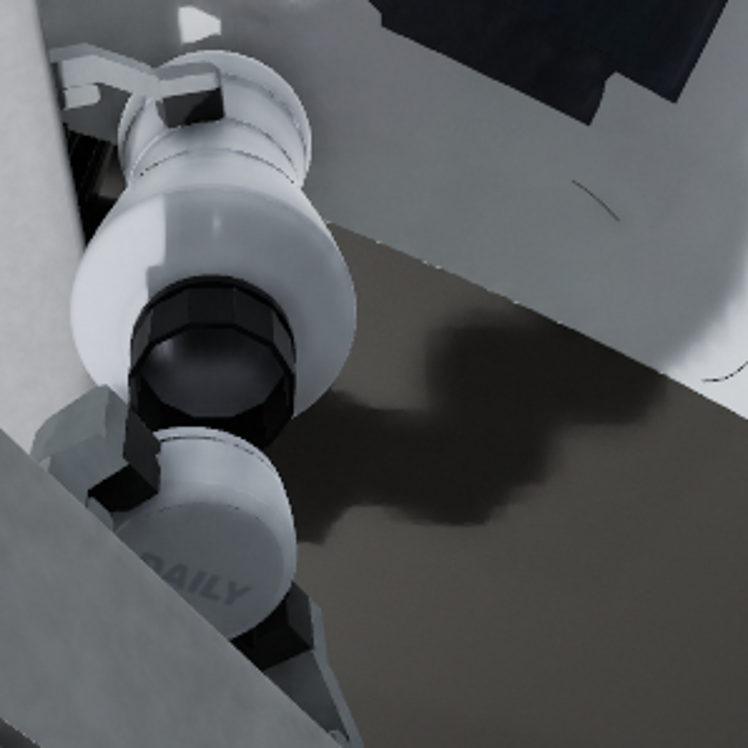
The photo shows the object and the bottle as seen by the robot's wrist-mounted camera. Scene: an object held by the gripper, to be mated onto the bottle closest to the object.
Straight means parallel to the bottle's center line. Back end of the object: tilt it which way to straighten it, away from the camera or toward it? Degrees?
Away from the camera, 4.2°
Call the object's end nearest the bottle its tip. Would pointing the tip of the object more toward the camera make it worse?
No
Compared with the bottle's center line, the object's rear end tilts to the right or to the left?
right
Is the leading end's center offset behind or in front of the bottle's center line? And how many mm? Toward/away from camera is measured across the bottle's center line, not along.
behind, 14.3 mm
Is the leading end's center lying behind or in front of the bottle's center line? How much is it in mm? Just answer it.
behind, 14.3 mm
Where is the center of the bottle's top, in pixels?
(211, 395)
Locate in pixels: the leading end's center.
(182, 514)
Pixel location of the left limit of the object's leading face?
(79, 519)
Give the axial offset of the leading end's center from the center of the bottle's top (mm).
20.5 mm
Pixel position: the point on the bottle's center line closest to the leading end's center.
(210, 456)
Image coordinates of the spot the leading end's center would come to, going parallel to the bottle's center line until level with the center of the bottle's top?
(186, 451)
